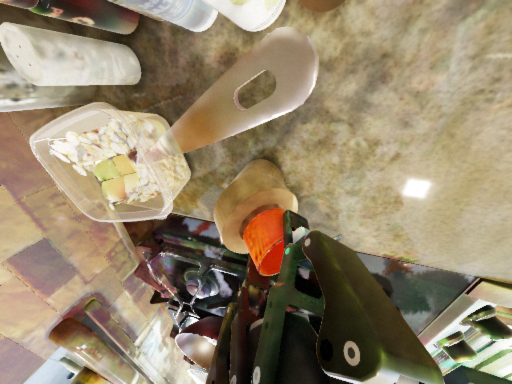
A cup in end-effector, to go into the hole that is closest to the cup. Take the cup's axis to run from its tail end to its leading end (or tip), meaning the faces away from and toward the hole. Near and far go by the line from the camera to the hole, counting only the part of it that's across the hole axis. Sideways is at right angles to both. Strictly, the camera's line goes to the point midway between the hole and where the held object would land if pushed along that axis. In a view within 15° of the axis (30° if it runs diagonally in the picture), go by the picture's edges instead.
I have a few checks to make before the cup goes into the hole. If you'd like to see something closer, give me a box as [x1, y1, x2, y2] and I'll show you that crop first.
[220, 180, 320, 280]
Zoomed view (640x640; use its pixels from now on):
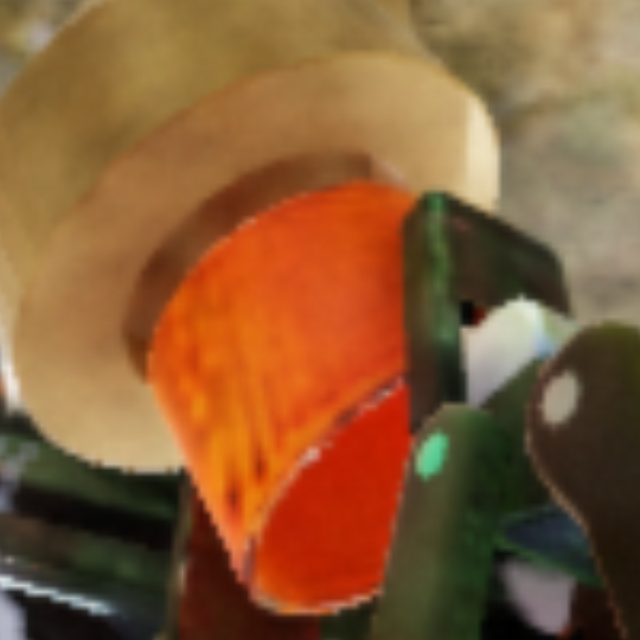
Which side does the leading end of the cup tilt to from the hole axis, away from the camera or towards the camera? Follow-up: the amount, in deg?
towards, 1.4 degrees
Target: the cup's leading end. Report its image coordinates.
[294, 304]
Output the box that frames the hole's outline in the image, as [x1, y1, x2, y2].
[123, 149, 416, 401]
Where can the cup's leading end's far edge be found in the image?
[341, 372]
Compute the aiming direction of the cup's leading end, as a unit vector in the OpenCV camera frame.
[-0.45, -0.55, 0.70]
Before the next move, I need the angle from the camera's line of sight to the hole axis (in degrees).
53.8 degrees
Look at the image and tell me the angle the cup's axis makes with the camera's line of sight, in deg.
56.6 degrees
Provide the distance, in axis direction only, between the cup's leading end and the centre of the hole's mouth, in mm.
6.7 mm
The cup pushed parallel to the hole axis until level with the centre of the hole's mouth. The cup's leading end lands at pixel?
[273, 274]
